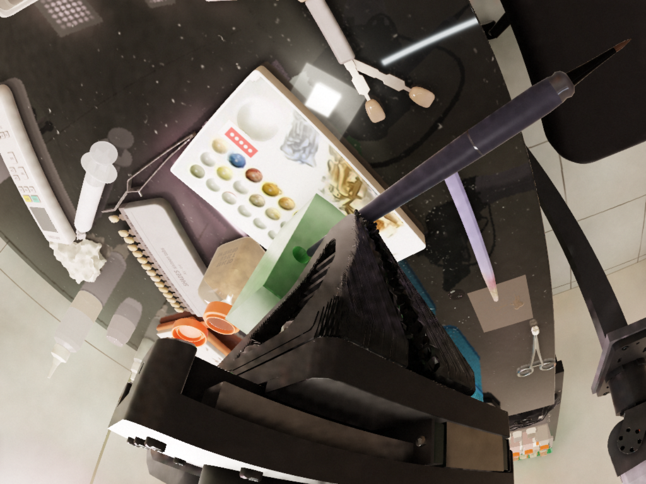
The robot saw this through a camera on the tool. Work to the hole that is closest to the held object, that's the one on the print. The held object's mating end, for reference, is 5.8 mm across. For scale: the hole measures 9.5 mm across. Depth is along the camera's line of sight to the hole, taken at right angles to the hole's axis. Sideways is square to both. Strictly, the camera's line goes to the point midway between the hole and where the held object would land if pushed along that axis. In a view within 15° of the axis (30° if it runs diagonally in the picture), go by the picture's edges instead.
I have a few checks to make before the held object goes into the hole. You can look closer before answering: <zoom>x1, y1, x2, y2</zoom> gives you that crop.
<zoom>260, 210, 360, 310</zoom>
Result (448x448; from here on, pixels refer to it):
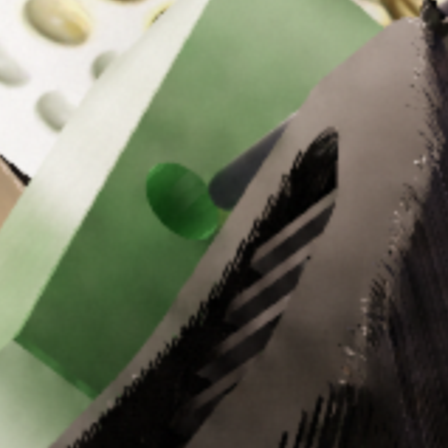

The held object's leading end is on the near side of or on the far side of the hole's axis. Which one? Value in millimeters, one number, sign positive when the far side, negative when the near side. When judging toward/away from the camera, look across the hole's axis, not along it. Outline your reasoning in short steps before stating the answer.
Leading end at (220, 195), hole at (182, 200)
Gap along the axis ≈ 0.6 mm
Pushed straight in, it lands at (217, 198)
Its miss has a component of 27.9 px to the far side
Scale that way ≈ 6.07 px/mm
Offset = 27.9 / 6.07 = 4.6 mm
=> +4.6

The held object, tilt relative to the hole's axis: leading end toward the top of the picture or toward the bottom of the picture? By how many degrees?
4 deg up

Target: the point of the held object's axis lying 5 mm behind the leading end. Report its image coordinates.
(246, 178)

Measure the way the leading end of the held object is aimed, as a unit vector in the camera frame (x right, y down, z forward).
[-0.58, 0.39, 0.72]

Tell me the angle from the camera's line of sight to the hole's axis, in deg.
48
